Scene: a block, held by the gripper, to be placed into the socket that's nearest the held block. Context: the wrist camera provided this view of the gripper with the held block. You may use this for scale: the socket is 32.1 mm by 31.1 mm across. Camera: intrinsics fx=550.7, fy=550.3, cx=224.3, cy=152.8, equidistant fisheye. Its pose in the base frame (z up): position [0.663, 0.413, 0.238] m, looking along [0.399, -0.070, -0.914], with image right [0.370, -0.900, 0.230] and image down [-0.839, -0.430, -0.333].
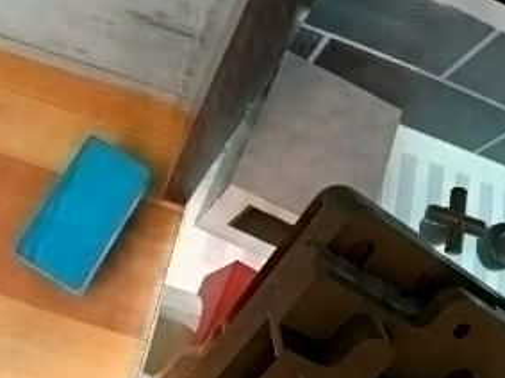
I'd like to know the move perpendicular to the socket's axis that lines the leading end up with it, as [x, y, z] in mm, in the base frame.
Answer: [0.0, -1.7, 0.6]
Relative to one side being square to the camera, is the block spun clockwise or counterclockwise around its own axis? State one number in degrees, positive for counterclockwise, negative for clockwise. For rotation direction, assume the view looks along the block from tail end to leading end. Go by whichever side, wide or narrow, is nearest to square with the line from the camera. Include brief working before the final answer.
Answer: Across its leading end, its midline runs from [220, 267] to [285, 303]
Square to the camera, that would run from [216, 271] to [290, 299]
So it's rolled about 22° clockwise
Final answer: -22
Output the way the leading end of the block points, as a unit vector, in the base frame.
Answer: [0.99, -0.03, -0.16]
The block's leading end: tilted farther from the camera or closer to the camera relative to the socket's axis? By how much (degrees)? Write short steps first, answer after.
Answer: If it were straight, the block would be seen about 78° from end-on
It's seen about 69° from end-on
Its tail end leans 78 - 69 = 9° closer to the camera, so its leading end points farther from the camera
Final answer: farther, 9°
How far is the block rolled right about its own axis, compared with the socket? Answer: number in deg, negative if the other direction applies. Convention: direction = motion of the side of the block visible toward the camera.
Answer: 9
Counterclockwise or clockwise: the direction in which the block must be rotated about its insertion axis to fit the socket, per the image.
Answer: counterclockwise
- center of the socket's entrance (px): [278, 234]
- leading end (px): [253, 285]
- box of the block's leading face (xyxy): [204, 258, 306, 308]
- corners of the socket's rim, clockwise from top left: [231, 225], [252, 207], [330, 243], [300, 257]
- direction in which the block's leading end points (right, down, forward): [0.36, -0.76, 0.54]
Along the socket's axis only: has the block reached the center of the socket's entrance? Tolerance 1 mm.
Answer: no
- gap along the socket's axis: 22.3 mm
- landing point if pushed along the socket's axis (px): [274, 232]
